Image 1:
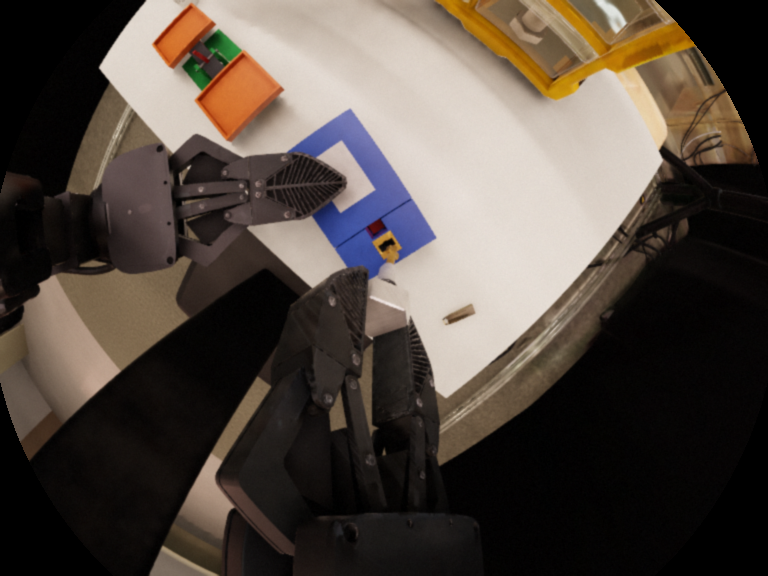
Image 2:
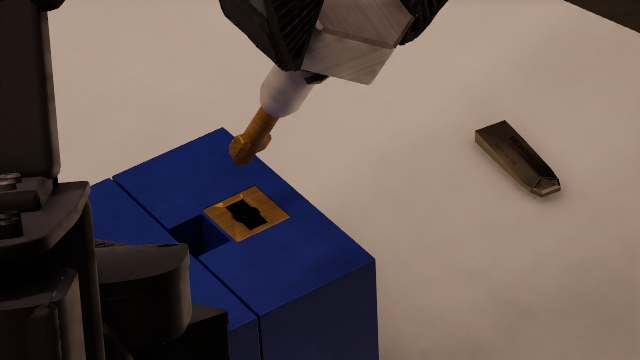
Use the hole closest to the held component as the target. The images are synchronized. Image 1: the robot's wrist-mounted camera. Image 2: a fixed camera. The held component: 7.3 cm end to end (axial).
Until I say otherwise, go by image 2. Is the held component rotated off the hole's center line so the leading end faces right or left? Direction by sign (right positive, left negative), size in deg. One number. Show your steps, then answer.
Leading end at (237, 161)
50 mm back along its center line: (313, 45)
If it were straight, that would be at (225, 11)
The difference has a component of 84.8 px right
At about 3.81 px/mm, that's 84.8 / 3.81 = 22.3 mm
Its tail end leans asin(22.3 / 50) = 26° that way, so its leading end points left
Final answer: -26
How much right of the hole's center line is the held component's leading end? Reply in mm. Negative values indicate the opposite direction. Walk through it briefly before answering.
Leading end at (237, 161), hole at (246, 213)
Gap along the axis ≈ 14.1 mm
Pushed straight in, it lands at (240, 201)
Its miss has a component of 4.4 px left
Scale that way ≈ 3.58 px/mm
Offset = 4.4 / 3.58 = 1.2 mm
Final answer: -1.2
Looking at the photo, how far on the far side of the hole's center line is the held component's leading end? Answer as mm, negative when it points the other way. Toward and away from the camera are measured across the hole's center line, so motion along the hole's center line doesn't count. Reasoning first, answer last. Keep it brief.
Leading end at (237, 161), hole at (246, 213)
Gap along the axis ≈ 14.1 mm
Pushed straight in, it lands at (240, 201)
Its miss has a component of 12.0 px away from the camera
Scale that way ≈ 2.24 px/mm
Offset = 12.0 / 2.24 = 5.4 mm
Final answer: 5.4
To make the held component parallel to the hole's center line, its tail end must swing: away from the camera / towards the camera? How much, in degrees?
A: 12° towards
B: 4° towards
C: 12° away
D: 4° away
C
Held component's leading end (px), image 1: (394, 246)
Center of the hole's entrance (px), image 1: (386, 245)
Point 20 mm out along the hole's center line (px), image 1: (387, 249)
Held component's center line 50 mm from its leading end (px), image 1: (382, 292)
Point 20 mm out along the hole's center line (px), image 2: (241, 156)
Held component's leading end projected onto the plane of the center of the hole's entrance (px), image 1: (393, 243)
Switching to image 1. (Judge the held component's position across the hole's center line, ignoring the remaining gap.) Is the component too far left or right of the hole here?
right
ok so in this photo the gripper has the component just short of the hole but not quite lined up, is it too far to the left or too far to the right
too far to the right
